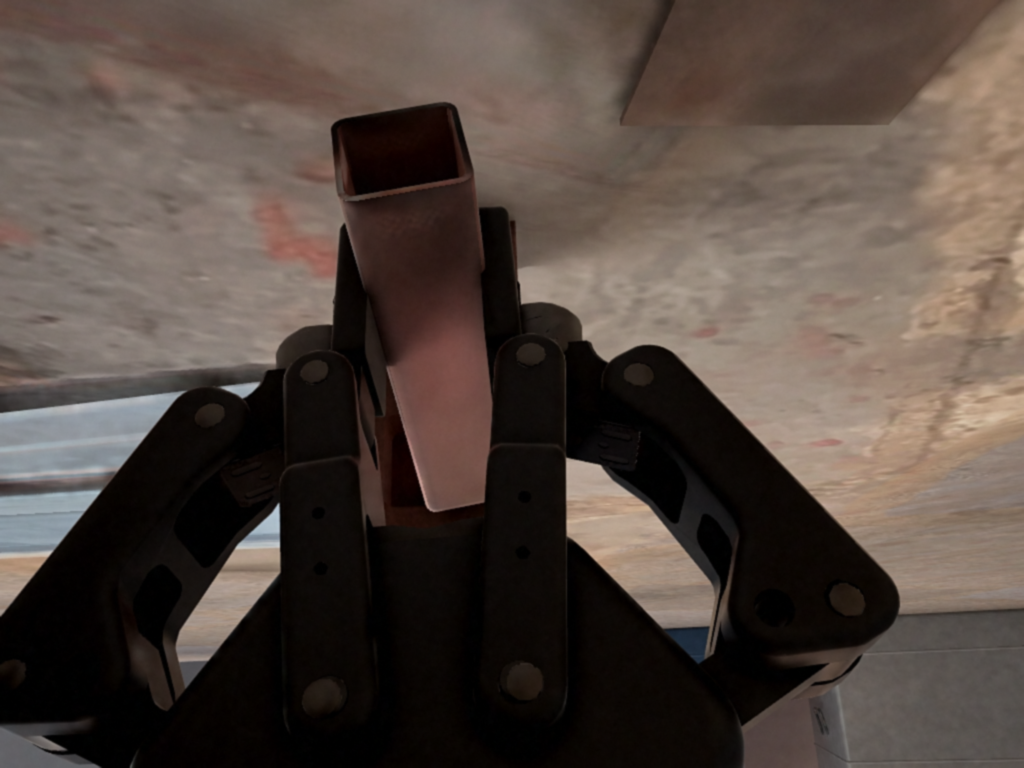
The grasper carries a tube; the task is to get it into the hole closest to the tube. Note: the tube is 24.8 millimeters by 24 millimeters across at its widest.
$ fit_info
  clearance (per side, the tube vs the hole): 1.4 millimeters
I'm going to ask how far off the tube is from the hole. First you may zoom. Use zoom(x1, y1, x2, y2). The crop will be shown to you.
zoom(330, 200, 740, 610)
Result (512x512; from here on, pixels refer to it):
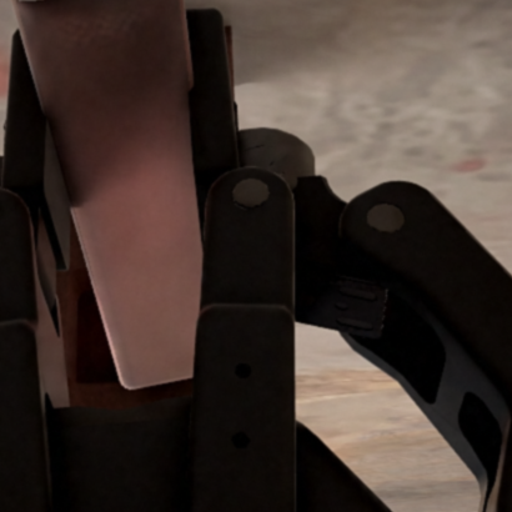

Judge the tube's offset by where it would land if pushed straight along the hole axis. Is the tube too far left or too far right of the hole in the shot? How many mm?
Right, 10 mm

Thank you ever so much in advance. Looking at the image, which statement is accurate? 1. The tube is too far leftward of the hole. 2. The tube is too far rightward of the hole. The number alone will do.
2

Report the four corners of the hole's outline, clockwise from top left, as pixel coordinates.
[68, 267], [182, 264], [184, 380], [66, 383]

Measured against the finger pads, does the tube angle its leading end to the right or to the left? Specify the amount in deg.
right, 1 deg

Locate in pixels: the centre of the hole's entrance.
[125, 323]

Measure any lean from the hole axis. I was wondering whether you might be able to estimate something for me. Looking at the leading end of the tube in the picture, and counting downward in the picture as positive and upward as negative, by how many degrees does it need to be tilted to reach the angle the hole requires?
-18°

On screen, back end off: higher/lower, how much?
Higher, 18°

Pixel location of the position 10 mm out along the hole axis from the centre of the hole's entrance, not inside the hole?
[121, 311]

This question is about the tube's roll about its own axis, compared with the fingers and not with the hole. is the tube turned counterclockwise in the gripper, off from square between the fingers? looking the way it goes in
yes

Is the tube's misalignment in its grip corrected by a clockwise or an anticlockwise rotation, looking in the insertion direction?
Clockwise

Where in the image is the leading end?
[166, 334]

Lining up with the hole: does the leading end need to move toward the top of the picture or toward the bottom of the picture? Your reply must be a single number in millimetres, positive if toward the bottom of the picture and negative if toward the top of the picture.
-4

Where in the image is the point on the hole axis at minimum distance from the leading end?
[123, 317]

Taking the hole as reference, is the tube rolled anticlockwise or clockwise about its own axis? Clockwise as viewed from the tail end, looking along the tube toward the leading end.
anticlockwise

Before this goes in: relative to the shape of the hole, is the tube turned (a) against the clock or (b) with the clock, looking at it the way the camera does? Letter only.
a

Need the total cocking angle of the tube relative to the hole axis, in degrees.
18 deg
